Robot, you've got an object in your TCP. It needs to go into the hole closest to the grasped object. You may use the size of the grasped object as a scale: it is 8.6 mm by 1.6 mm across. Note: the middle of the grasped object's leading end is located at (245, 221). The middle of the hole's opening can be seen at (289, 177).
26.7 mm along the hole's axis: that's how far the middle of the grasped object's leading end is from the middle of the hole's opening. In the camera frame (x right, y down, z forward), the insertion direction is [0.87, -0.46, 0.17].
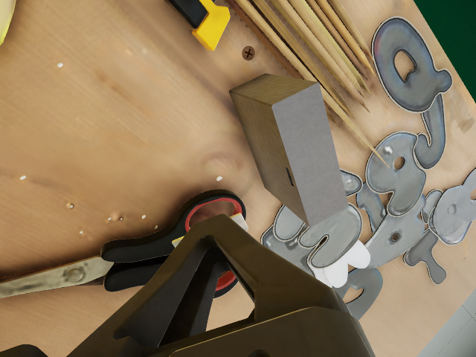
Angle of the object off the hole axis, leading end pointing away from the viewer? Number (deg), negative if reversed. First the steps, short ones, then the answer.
If it were straight, the object would be seen about 82° from end-on
It's seen about 94° from end-on
Its tail end leans 94 - 82 = 12° away from the viewer, so its leading end points toward the viewer
=> -12

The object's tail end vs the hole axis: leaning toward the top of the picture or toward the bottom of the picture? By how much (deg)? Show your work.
Leading end at (245, 221)
10 mm back along its center line: (222, 230)
If it were straight, that would be at (222, 233)
The difference has a component of 2.6 px toward the top of the picture
At about 2.54 px/mm, that's 2.6 / 2.54 = 1.0 mm
Its tail end leans asin(1.0 / 10) = 6° that way, so its leading end points toward the bottom of the picture
=> Up, 6°

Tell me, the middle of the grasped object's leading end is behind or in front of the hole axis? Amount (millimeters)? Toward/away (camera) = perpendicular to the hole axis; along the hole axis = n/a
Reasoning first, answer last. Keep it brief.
Leading end at (245, 221), hole at (289, 177)
Gap along the axis ≈ 26.7 mm
Pushed straight in, it lands at (301, 190)
Its miss has a component of 3.9 px toward the viewer
Scale that way ≈ 0.75 px/mm
Offset = 3.9 / 0.75 = 5.2 mm
=> In front, 5.2 mm

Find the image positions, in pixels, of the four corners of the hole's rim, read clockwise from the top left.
(285, 166), (288, 168), (294, 186), (291, 184)

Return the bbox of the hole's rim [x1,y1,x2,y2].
[285, 166, 294, 186]

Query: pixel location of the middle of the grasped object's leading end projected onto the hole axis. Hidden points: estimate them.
(235, 206)
